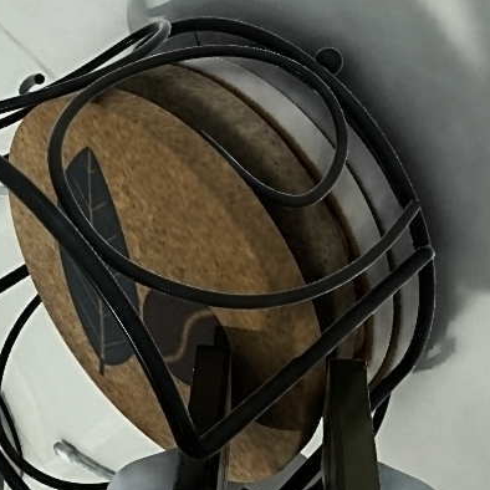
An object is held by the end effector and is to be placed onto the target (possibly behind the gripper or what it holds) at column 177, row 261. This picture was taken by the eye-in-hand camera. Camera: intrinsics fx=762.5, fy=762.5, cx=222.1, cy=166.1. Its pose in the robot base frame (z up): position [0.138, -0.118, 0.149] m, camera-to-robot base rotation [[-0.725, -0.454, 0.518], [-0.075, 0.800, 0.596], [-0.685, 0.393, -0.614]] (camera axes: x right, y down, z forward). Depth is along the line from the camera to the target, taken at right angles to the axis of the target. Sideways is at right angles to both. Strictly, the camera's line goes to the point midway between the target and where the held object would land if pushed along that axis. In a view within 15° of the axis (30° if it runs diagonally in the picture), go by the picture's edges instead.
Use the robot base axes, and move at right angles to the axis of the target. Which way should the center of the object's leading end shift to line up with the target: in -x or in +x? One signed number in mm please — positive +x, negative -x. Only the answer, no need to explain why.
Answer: 5
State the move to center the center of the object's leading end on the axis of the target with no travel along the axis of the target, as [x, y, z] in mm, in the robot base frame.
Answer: [4.9, 3.6, 0.0]
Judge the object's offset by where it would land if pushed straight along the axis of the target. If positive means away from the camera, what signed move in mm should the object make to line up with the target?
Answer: +6 mm
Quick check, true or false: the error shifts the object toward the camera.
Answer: True
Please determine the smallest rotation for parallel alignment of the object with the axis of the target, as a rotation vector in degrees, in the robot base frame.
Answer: [0, 1, 0]
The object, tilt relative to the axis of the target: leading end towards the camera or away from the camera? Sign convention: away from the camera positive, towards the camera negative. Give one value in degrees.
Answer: 0.1
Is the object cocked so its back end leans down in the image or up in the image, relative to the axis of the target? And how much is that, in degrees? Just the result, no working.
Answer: 0.9° down
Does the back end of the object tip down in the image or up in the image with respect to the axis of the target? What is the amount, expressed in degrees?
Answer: 0.9° down
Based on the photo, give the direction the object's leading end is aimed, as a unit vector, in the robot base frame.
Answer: [0.01, -0.01, -1.00]
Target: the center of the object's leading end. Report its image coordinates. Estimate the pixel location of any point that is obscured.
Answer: (159, 282)
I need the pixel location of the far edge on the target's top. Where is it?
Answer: (105, 309)
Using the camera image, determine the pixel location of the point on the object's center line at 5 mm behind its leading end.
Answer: (143, 293)
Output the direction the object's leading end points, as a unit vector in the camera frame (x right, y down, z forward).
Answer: [0.68, -0.40, 0.62]
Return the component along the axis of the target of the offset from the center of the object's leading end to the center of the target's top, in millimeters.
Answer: 11
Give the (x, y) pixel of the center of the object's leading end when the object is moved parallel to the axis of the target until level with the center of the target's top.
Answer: (191, 261)
